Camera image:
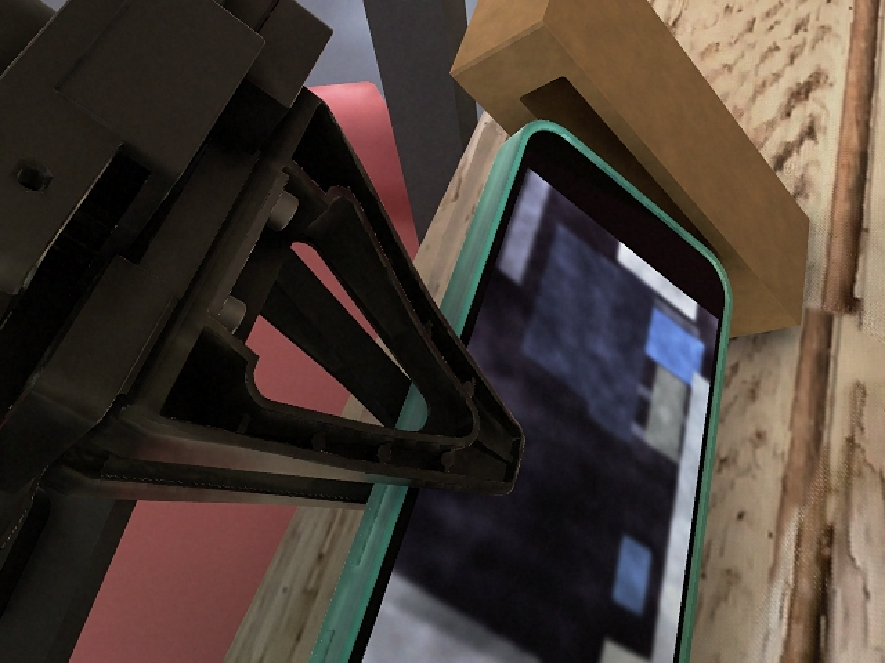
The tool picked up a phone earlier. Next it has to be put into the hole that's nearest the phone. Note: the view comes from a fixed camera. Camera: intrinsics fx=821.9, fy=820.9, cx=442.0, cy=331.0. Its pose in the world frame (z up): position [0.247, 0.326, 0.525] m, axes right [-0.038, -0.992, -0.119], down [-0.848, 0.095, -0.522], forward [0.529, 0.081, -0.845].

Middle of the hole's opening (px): (633, 190)
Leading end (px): (628, 199)
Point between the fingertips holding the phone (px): (487, 476)
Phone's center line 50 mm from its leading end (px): (593, 347)
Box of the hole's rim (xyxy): [517, 75, 733, 280]
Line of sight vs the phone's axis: 45 degrees
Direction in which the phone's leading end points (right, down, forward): [0.29, -0.79, 0.54]
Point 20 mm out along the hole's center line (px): (620, 248)
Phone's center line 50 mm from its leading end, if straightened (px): (592, 357)
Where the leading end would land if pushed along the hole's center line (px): (630, 188)
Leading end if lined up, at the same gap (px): (630, 201)

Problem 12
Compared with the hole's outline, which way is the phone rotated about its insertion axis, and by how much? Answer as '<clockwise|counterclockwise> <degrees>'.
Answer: counterclockwise 11

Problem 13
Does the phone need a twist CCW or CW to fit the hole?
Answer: It needs an 11° twist CW.

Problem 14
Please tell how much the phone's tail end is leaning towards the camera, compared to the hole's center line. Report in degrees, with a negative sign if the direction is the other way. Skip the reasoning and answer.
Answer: 5

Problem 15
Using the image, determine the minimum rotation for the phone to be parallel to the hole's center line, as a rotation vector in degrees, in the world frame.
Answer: [-1, -4, 0]

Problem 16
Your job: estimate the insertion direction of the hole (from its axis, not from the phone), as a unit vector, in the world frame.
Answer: [0.95, -0.32, 0.00]

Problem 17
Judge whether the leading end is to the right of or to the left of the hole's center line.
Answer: Left

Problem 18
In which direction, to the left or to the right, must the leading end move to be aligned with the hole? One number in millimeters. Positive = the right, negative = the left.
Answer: 1

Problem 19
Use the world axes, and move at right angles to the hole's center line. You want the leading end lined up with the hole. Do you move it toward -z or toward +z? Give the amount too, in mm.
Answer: 0 mm
